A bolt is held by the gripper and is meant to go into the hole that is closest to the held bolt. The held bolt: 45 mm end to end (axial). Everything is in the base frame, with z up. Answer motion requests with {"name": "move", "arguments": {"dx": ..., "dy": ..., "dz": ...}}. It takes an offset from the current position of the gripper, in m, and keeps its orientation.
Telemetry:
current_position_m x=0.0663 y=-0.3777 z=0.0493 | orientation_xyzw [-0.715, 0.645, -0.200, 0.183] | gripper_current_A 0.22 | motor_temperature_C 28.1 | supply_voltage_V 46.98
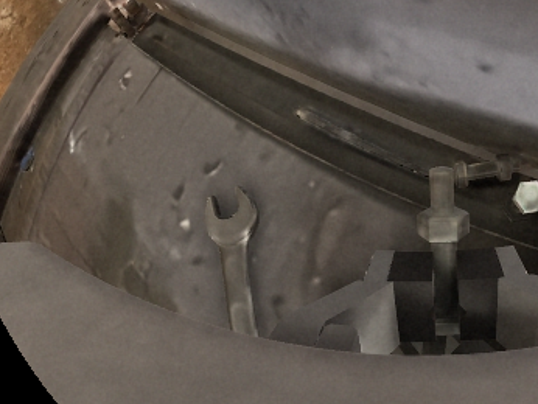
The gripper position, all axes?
x=0.0663 y=-0.3777 z=0.0493
